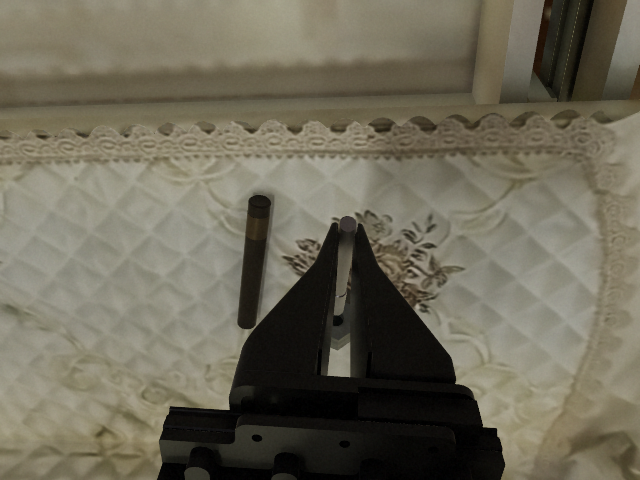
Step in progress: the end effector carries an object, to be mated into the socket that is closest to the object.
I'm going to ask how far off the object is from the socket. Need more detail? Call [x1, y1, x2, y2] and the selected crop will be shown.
[290, 270, 390, 370]
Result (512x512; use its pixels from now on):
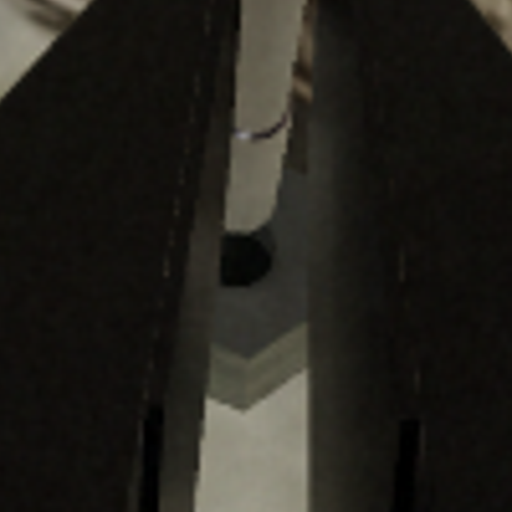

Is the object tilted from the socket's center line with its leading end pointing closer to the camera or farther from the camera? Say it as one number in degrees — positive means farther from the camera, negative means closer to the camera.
5

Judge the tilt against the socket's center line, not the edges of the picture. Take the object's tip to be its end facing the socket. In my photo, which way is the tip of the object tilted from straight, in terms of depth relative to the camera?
Away from the camera

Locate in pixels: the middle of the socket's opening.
[235, 248]

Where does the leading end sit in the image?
[240, 198]

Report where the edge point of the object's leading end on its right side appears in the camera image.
[275, 200]

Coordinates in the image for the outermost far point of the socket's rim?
[238, 209]

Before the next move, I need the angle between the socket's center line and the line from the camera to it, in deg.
15

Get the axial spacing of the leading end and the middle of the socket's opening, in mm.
21

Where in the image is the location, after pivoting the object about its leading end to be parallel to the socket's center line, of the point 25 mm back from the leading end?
[244, 135]

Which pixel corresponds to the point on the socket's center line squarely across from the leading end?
[238, 200]

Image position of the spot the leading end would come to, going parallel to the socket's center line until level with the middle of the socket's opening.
[237, 245]
